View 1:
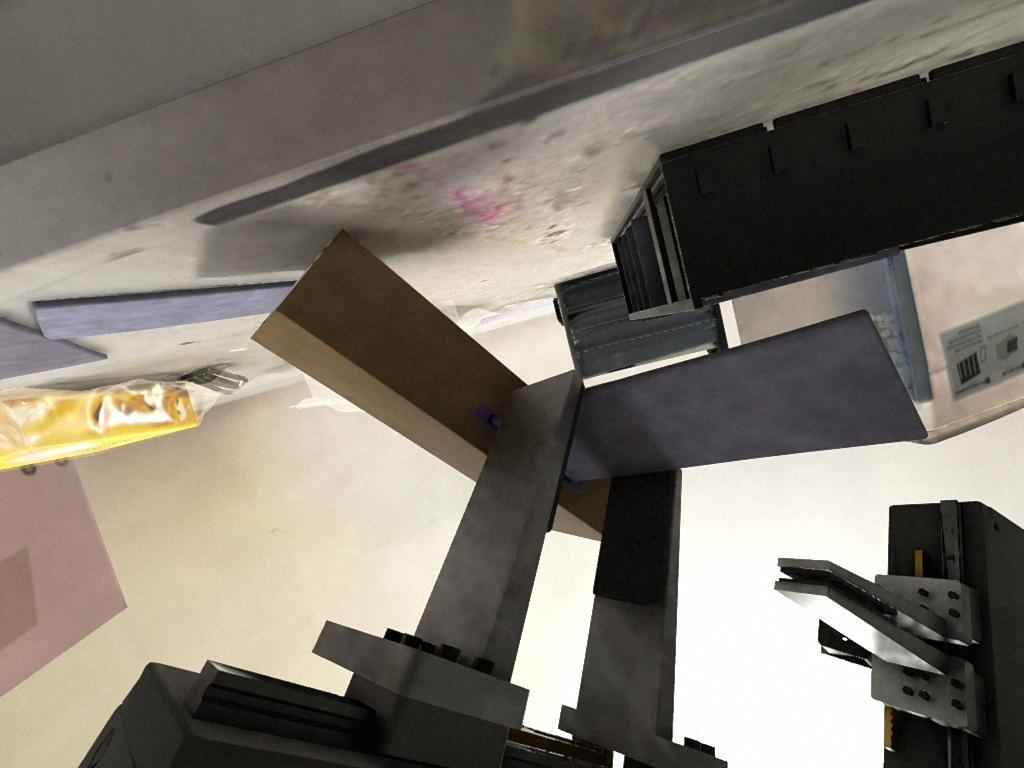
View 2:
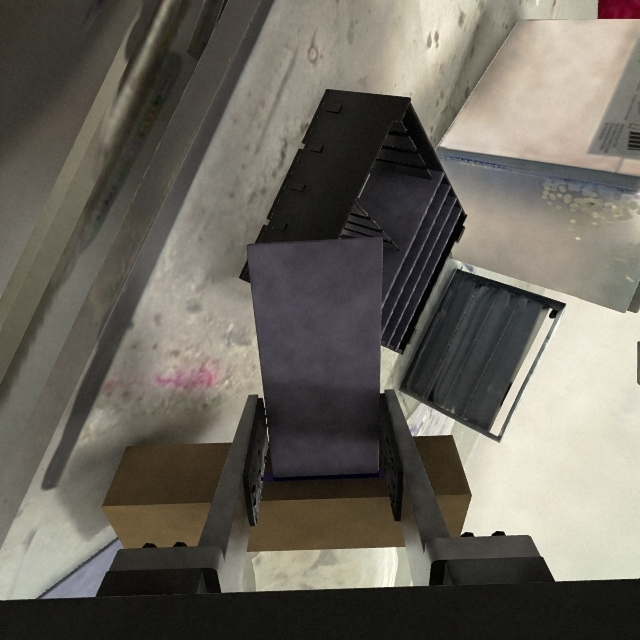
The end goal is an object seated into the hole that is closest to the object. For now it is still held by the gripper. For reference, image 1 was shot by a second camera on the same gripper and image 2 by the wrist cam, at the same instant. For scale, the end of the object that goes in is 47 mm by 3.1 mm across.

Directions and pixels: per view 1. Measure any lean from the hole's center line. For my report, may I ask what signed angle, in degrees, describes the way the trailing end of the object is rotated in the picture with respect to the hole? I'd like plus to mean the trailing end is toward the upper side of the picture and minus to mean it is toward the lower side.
+9°

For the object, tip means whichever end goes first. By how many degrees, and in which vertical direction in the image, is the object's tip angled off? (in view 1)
9° down

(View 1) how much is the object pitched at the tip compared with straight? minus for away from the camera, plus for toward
+4°
